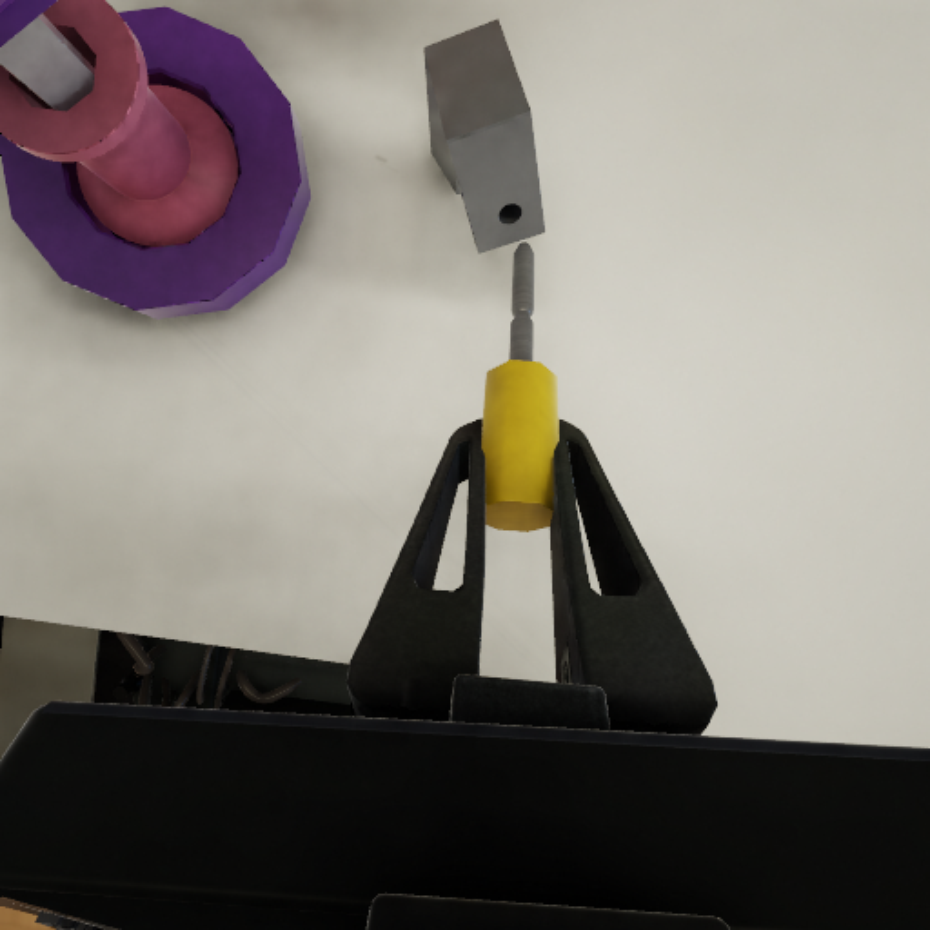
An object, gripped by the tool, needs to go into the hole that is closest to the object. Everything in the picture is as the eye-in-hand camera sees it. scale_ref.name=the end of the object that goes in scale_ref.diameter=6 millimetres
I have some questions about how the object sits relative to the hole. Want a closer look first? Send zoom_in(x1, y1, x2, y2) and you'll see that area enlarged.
zoom_in(480, 140, 670, 330)
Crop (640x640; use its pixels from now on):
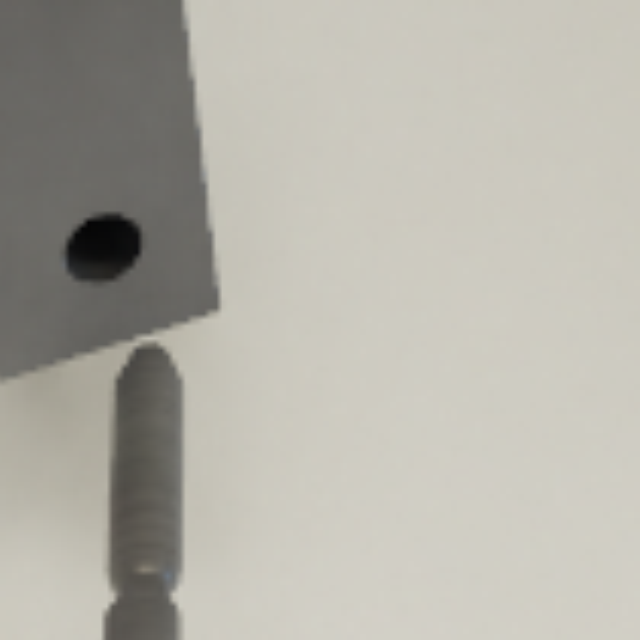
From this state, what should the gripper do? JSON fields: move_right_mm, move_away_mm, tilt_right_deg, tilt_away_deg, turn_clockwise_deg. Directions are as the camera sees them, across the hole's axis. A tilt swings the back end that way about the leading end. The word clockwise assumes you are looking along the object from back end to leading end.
{"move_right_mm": -1.2, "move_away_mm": -2.0, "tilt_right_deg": 12, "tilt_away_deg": 7, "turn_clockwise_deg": 0}
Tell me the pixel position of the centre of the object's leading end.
(149, 357)
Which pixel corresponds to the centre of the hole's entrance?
(102, 249)
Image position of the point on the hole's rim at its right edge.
(141, 234)
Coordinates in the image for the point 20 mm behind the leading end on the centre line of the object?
(145, 531)
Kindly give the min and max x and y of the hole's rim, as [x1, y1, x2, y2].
[63, 214, 142, 283]
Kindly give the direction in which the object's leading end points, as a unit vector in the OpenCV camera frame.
[0.07, -0.89, 0.46]
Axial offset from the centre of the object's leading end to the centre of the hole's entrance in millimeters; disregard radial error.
11.5 mm
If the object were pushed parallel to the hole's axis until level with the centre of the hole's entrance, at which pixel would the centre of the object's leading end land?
(121, 262)
